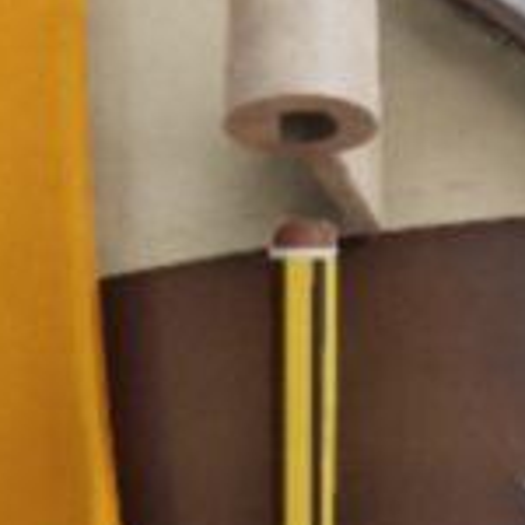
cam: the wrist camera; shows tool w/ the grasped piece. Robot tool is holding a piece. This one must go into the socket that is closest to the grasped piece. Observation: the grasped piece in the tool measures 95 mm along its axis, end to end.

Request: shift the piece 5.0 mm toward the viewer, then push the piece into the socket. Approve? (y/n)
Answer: No. Tilt the piece's rear end 19 degrees toward the viewer, pivoting on its leading end. Then make that move, and slide it straight in.
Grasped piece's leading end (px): [303, 220]
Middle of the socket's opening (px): [300, 127]
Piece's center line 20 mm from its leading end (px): [302, 407]
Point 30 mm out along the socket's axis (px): [300, 419]
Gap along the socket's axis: 8.4 mm
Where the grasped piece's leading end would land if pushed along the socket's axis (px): [303, 147]
